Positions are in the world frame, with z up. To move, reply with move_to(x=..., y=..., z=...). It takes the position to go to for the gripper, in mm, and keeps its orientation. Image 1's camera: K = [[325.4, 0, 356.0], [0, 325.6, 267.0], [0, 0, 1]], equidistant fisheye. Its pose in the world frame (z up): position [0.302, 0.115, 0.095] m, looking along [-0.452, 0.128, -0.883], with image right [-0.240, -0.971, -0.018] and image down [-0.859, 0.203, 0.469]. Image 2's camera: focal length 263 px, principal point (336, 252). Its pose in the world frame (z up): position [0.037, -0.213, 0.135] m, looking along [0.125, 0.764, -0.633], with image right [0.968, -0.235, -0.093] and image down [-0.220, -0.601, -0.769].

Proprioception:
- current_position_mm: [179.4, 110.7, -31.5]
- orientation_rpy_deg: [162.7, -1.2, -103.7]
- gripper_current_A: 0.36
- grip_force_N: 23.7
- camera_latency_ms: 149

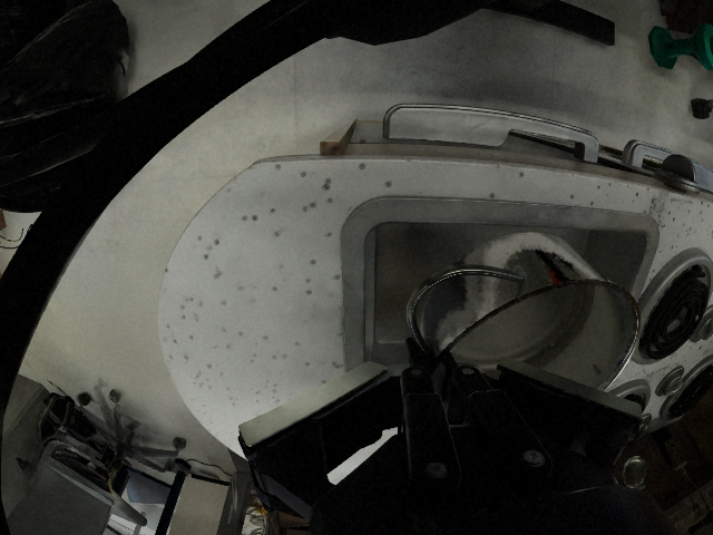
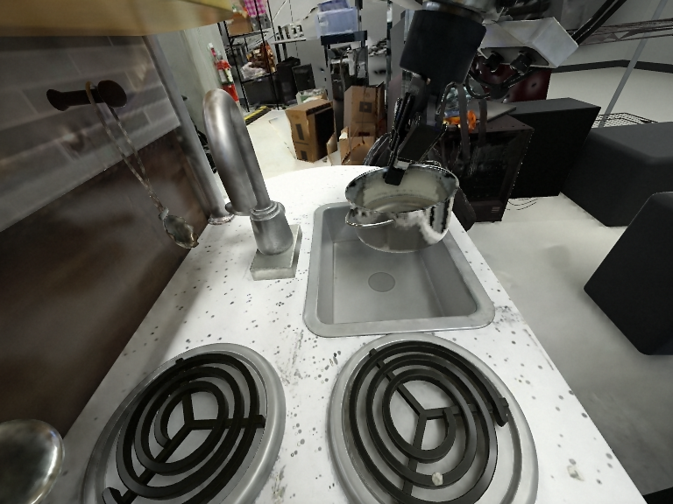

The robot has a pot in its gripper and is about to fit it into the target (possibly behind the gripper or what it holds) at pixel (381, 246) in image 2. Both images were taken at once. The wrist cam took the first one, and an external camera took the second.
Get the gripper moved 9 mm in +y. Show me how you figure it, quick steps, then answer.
Now at [179.4, 110.7, -31.5]
Move by [0.0, 9.0, 0.0]
x: 179.4 + 0.0 = 179.4
y: 110.7 + 9.0 = 119.7
z: -31.5 + 0.0 = -31.5
=> move_to(x=179.4, y=119.7, z=-31.5)
